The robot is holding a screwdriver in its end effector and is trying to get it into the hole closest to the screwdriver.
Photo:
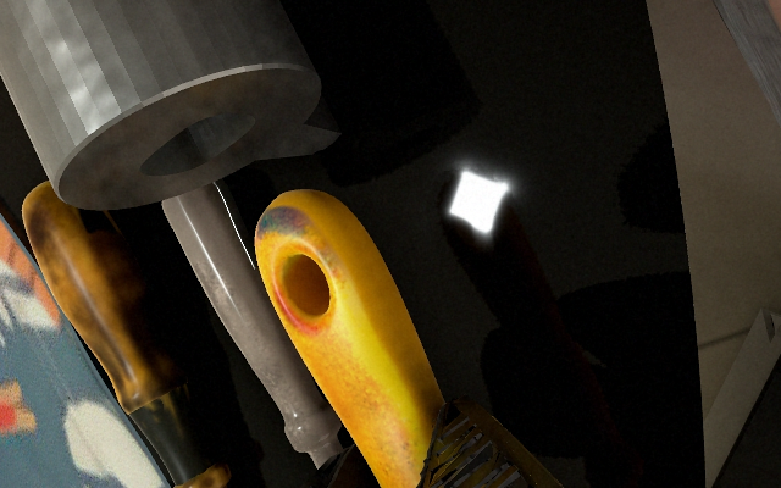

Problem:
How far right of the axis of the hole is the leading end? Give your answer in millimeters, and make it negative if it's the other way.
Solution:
9.1
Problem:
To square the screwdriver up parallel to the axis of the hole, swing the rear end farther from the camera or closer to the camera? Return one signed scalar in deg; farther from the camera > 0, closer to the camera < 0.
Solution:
1
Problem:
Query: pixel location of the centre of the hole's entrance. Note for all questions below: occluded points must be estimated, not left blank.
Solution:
(198, 145)
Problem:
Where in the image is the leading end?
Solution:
(282, 193)
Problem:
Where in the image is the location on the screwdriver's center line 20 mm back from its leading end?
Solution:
(337, 300)
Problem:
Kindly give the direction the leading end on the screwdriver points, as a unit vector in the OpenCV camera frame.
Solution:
[-0.46, -0.88, 0.11]
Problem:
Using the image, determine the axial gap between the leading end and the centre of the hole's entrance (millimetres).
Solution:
14.2
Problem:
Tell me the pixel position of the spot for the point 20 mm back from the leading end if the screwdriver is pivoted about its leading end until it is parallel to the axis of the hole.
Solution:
(336, 300)
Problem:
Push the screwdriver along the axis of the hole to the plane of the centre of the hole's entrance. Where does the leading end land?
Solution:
(245, 119)
